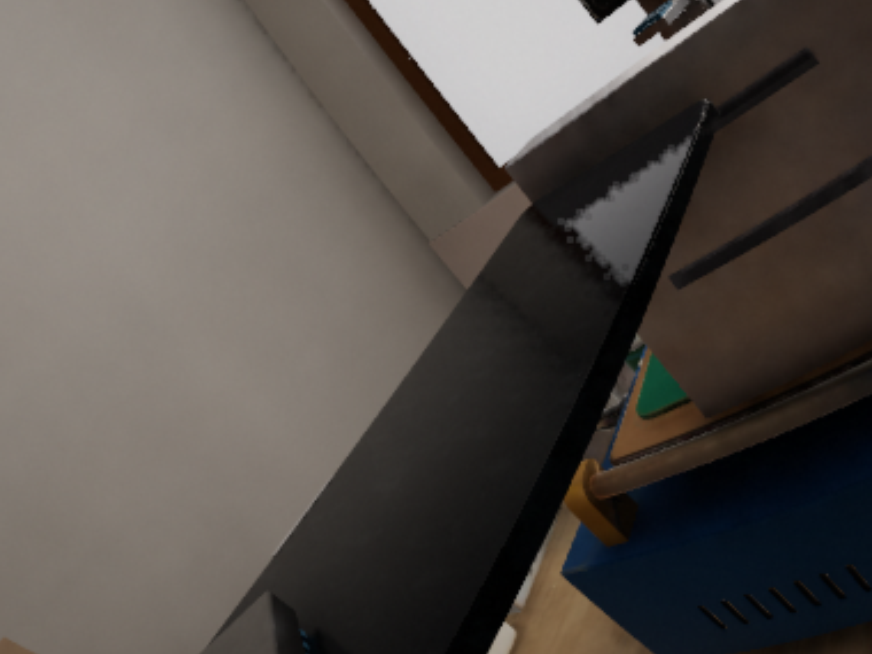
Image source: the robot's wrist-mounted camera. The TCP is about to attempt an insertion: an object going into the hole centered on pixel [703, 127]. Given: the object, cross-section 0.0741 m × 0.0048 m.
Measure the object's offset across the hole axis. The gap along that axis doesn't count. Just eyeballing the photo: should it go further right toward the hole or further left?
It should go further right.
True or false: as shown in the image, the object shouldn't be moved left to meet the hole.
True
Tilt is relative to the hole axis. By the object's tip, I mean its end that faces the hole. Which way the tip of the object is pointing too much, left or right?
It points too much to the right.
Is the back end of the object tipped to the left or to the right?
left
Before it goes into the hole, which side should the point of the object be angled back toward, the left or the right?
It should be angled back toward the left.
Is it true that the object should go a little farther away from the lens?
No
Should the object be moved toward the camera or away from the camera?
toward the camera
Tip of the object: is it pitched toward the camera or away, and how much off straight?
Toward, 12°
